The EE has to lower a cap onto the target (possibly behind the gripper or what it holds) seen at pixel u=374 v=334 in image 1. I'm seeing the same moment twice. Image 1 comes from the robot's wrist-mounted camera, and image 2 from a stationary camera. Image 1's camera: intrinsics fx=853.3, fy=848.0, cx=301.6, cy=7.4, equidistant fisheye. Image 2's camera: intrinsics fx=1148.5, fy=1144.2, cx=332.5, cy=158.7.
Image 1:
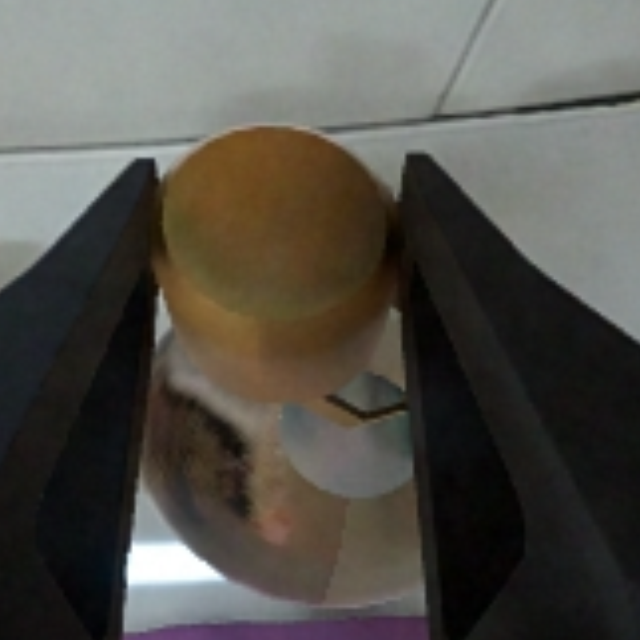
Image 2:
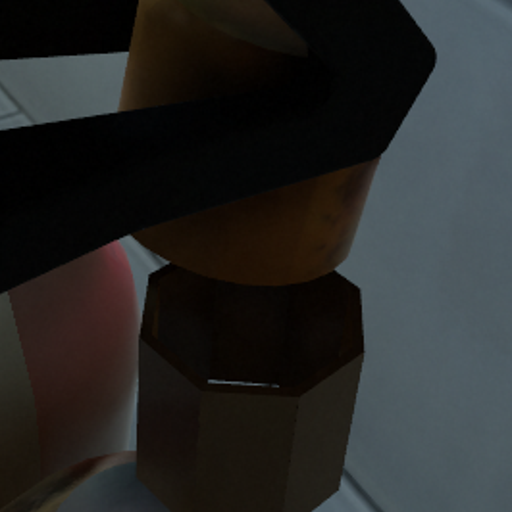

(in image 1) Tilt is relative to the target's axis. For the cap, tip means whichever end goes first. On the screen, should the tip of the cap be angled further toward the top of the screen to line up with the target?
Yes

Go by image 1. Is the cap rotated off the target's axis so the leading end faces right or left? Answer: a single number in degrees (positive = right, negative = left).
0

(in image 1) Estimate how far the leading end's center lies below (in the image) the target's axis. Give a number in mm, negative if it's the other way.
-4.4

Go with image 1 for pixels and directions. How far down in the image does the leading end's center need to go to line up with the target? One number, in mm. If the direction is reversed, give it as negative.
4.4

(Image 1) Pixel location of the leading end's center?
(278, 303)

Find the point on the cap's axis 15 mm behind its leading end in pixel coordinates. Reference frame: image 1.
(282, 263)

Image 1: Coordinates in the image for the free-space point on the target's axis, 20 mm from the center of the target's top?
(395, 312)

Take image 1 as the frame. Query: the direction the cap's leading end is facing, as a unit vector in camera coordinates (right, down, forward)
[-0.06, 0.67, 0.74]

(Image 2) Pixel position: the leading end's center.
(231, 203)

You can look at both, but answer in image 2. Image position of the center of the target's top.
(254, 312)

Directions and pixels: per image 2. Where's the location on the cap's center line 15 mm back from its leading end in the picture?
(260, 105)

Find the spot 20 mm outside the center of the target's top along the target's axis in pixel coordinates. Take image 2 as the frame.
(267, 182)

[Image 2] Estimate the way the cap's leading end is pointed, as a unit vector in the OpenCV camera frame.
[-0.28, 0.83, 0.48]

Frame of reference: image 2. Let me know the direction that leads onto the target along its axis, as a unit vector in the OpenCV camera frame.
[-0.11, 0.80, 0.58]

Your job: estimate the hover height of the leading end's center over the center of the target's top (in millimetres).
4.1

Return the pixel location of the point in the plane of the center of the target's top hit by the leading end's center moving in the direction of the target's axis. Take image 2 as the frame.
(230, 228)

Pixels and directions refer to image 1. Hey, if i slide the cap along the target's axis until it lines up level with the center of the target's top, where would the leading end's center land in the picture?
(277, 308)

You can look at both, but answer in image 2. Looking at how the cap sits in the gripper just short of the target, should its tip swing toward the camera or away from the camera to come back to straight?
Its tip should swing 6° away from the camera.

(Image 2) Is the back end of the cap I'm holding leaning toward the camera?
No.
